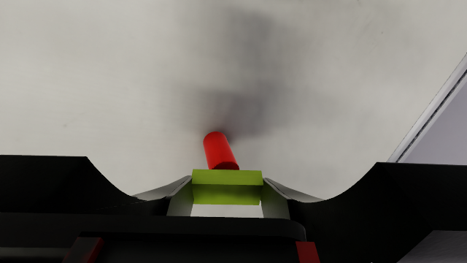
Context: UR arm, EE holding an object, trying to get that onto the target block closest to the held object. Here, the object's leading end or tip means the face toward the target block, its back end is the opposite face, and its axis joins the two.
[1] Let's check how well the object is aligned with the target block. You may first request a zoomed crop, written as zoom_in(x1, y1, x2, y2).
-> zoom_in(180, 130, 290, 240)
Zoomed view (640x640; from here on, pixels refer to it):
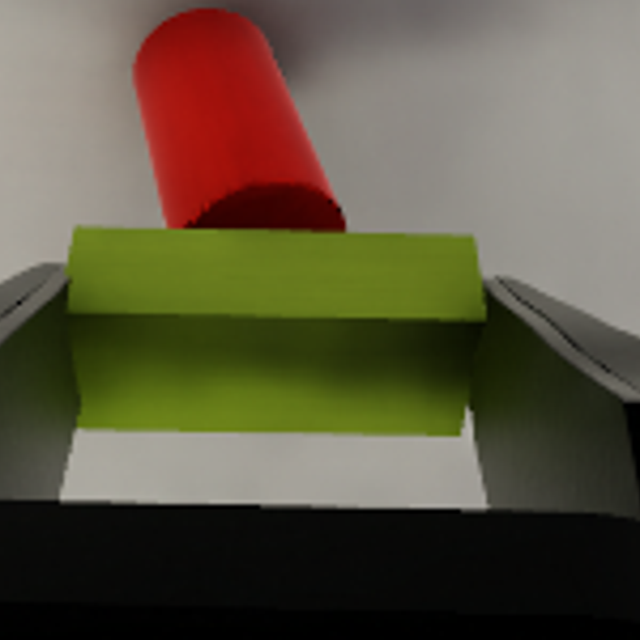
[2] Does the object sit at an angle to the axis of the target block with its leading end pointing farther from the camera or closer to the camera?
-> Closer
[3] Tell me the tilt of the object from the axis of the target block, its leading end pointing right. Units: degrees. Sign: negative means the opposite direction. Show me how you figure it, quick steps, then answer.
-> Leading end at [273, 292]
10 mm back along its center line: [271, 357]
If it were straight, that would be at [291, 345]
The difference has a component of 21.8 px left
At about 8.07 px/mm, that's 21.8 / 8.07 = 2.7 mm
Its back end leans asin(2.7 / 10) = 16° that way, so its leading end points right
Answer: 16
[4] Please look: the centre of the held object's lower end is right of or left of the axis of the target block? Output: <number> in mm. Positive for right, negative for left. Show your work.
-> Leading end at [273, 292], target block at [263, 252]
Gap along the axis ≈ 8.2 mm
Pushed straight on, it lands at [260, 252]
Its miss has a component of 2.4 px left
Scale that way ≈ 7.28 px/mm
Offset = 2.4 / 7.28 = 0.3 mm
Answer: -0.3
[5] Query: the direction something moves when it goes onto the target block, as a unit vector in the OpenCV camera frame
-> [-0.25, -0.46, 0.85]
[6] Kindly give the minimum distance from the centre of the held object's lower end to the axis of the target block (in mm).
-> 0.4 mm
